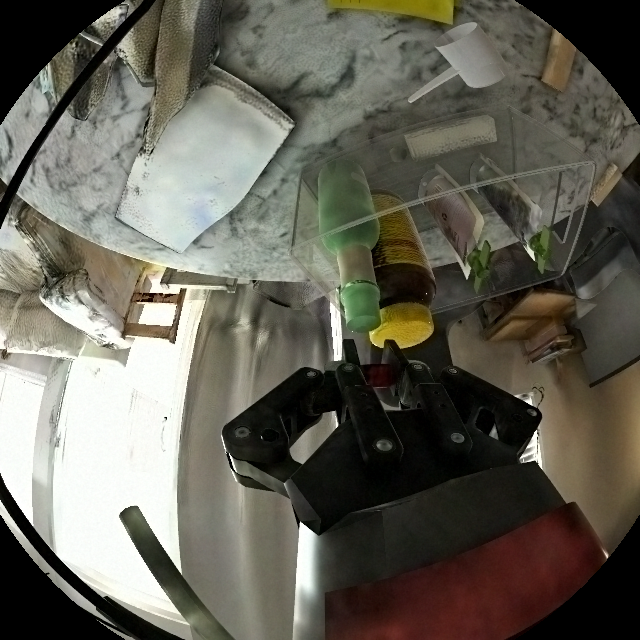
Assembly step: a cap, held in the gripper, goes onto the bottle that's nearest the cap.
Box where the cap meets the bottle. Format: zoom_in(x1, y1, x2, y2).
zoom_in(310, 280, 440, 410)
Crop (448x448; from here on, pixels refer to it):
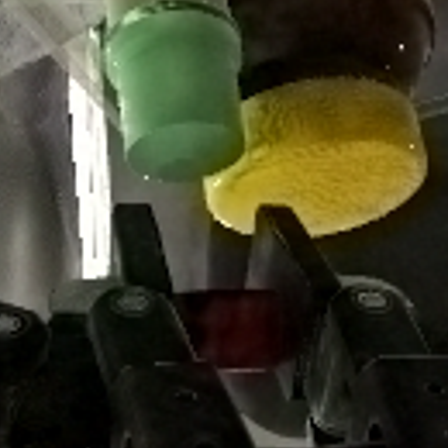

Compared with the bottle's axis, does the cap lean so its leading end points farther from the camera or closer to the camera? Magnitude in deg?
14 degrees closer

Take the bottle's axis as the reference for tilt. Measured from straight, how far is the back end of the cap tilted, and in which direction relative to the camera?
14°, away from the camera

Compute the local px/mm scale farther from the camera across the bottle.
2.7

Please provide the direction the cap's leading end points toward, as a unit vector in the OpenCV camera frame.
[0.00, -0.96, 0.27]

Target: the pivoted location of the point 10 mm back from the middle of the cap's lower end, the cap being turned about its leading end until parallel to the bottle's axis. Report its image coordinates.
[218, 350]

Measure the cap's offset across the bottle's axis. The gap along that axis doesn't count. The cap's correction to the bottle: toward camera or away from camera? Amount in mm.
Toward camera, 10.1 mm.

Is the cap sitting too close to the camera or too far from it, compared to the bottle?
Too far

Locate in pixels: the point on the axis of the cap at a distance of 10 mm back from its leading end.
[214, 353]

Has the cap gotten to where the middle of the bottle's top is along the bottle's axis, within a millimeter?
No

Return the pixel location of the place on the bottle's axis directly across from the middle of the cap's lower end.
[200, 277]

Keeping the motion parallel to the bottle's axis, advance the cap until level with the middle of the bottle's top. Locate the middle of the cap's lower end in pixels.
[199, 178]

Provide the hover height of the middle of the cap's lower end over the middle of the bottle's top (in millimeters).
23.5

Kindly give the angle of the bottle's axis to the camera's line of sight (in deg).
61

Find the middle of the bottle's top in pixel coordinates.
[186, 153]

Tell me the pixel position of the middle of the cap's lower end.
[213, 296]

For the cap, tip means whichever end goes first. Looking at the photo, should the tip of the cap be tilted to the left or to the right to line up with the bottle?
To the left.

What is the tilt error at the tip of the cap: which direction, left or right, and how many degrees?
Right, 4°

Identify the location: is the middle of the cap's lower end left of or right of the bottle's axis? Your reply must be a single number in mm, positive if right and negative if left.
1.9
